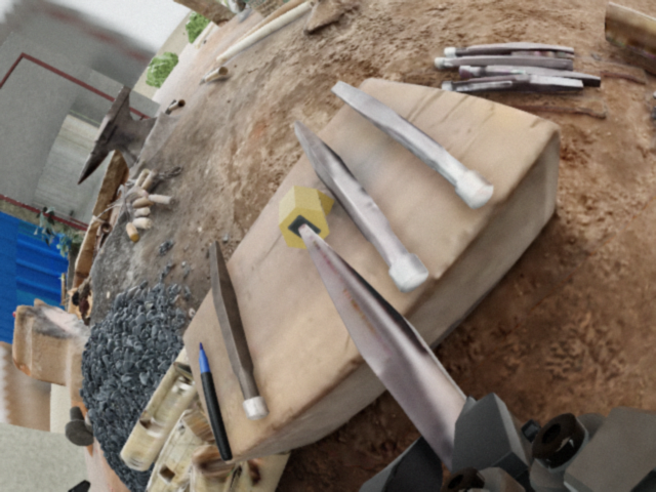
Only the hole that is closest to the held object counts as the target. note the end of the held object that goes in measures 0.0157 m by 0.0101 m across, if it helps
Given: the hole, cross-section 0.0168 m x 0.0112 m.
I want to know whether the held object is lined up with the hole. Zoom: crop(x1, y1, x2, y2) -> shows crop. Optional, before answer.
crop(270, 160, 400, 290)
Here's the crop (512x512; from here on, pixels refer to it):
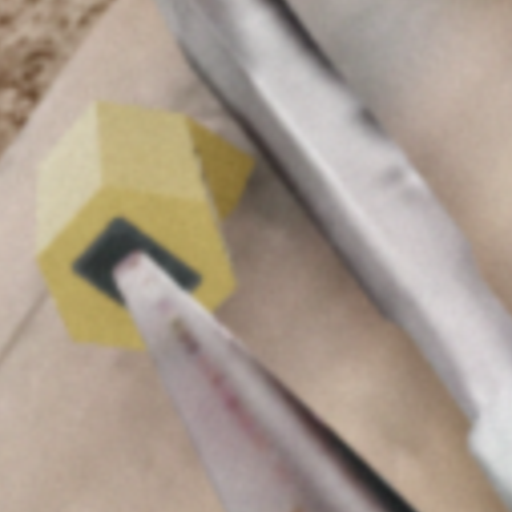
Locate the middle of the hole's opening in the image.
(137, 273)
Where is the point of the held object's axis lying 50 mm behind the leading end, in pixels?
(303, 489)
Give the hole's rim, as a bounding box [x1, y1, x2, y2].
[77, 222, 196, 322]
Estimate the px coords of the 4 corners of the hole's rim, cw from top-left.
(121, 222), (196, 278), (153, 322), (77, 269)
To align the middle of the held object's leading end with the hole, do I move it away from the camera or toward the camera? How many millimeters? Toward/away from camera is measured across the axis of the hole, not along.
away, 8 mm
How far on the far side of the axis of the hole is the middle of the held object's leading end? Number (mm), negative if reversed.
-8
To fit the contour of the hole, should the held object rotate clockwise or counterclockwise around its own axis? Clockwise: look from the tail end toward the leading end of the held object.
counterclockwise
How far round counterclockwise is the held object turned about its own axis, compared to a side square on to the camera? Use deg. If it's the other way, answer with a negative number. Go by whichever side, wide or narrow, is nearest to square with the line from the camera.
8
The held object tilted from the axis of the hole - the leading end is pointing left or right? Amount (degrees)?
left, 16°
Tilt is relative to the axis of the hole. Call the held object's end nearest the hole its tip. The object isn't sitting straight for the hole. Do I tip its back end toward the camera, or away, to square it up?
Toward
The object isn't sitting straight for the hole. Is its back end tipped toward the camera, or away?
Away
